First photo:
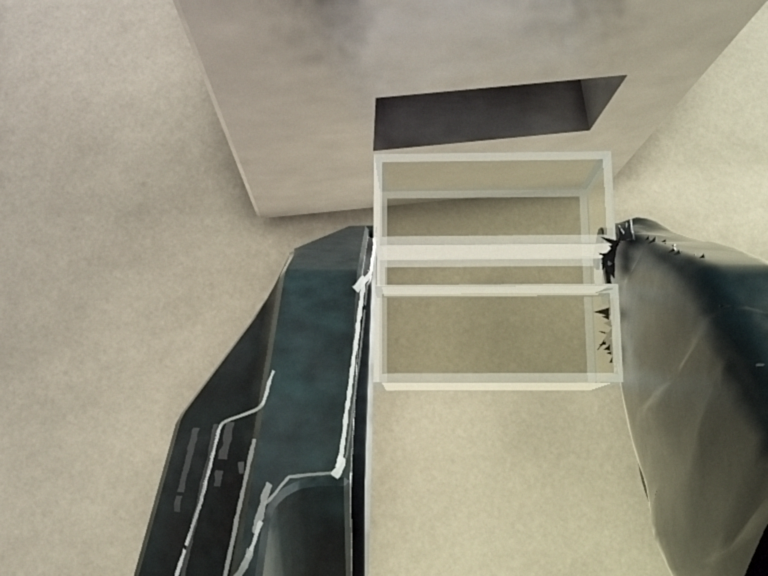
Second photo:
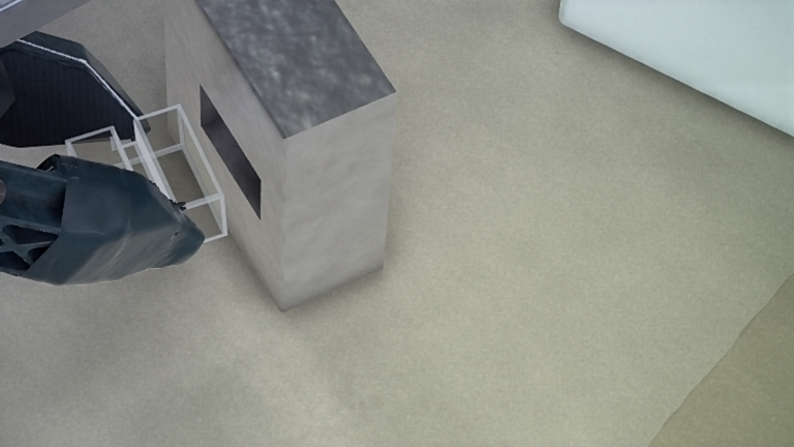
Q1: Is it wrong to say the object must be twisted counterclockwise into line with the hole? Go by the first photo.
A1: Yes
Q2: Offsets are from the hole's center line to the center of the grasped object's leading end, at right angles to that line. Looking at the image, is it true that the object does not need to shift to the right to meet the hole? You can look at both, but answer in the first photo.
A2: No
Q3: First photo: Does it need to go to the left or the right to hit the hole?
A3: right
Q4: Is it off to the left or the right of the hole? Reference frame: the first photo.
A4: left
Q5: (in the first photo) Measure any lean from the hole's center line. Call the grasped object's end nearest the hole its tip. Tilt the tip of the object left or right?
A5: Left
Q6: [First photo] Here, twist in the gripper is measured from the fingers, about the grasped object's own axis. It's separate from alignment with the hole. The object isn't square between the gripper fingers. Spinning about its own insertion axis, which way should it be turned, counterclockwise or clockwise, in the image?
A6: clockwise
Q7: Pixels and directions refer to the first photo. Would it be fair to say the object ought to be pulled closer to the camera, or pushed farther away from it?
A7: pulled
